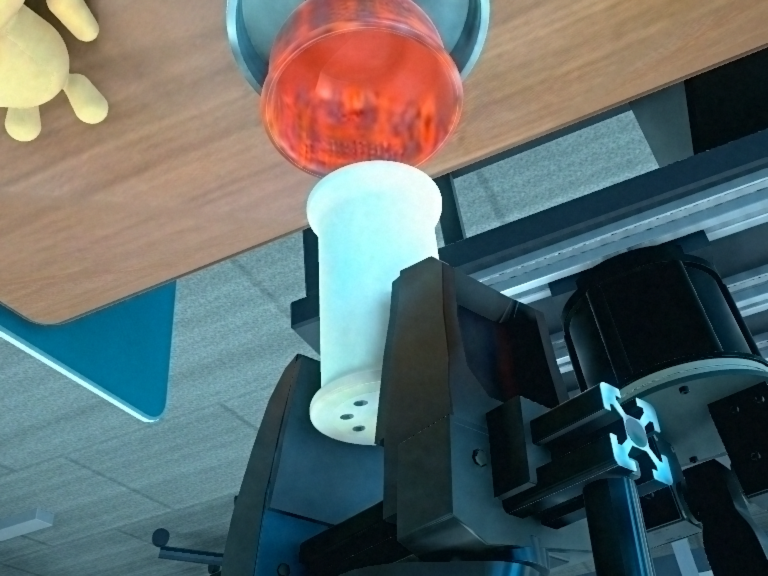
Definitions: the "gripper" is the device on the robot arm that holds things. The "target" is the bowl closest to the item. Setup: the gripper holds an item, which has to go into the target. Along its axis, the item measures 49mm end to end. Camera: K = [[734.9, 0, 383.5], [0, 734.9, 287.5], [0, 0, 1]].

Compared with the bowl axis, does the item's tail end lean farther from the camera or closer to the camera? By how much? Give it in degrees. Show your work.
Leading end at (374, 206)
30 mm back along its center line: (383, 325)
If it were straight, that would be at (389, 318)
The difference has a component of 5.9 px farther from the camera
At about 2.94 px/mm, that's 5.9 / 2.94 = 2.0 mm
Its tail end leans asin(2.0 / 30) = 4° that way, so its leading end points closer to the camera
So: farther, 4 deg

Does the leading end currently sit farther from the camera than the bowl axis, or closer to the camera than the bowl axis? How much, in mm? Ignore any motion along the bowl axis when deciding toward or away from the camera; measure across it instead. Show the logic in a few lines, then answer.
Leading end at (374, 206), bowl at (363, 112)
Gap along the axis ≈ 25.2 mm
Pushed straight in, it lands at (364, 130)
Its miss has a component of 17.7 px farther from the camera
Scale that way ≈ 3.35 px/mm
Offset = 17.7 / 3.35 = 5.3 mm
So: farther, 5.3 mm

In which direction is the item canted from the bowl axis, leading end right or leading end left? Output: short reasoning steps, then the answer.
Leading end at (374, 206)
30 mm back along its center line: (383, 325)
If it were straight, that would be at (389, 318)
The difference has a component of 6.4 px left
At about 5.16 px/mm, that's 6.4 / 5.16 = 1.2 mm
Its tail end leans asin(1.2 / 30) = 2° that way, so its leading end points right
So: right

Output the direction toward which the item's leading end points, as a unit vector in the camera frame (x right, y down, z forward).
[-0.07, -0.83, 0.55]

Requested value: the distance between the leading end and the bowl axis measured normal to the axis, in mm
5.3 mm
